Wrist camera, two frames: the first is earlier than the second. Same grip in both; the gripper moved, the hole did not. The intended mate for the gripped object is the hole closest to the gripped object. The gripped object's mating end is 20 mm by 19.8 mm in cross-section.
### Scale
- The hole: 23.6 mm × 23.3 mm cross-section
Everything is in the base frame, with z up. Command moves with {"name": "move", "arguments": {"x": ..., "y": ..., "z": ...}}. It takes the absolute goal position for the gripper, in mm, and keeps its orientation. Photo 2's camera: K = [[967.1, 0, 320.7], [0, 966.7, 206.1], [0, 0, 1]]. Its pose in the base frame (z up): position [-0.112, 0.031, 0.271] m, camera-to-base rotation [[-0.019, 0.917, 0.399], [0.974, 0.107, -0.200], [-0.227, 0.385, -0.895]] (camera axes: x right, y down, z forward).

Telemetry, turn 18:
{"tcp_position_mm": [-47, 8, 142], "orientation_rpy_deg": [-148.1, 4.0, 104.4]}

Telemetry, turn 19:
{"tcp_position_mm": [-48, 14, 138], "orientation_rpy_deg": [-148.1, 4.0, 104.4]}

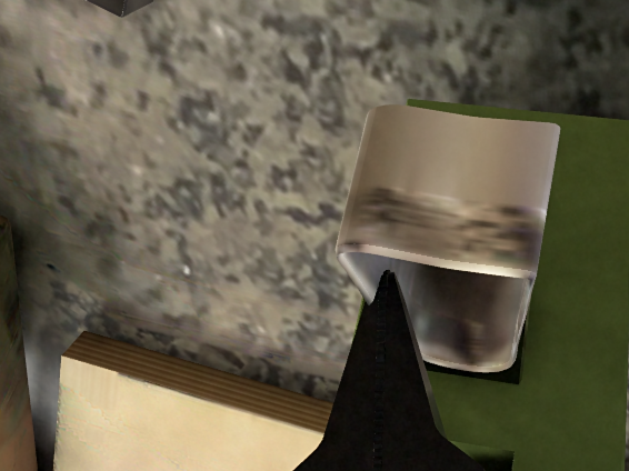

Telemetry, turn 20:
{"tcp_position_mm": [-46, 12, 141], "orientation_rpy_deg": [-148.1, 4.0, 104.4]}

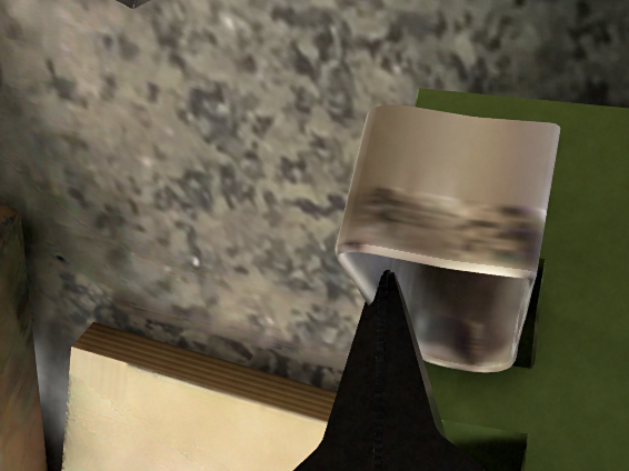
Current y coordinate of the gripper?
12
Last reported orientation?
[-148.1, 4.0, 104.4]
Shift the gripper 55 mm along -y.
{"name": "move", "arguments": {"x": -46, "y": -43, "z": 141}}
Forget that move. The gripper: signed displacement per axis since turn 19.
[2, -2, 3]
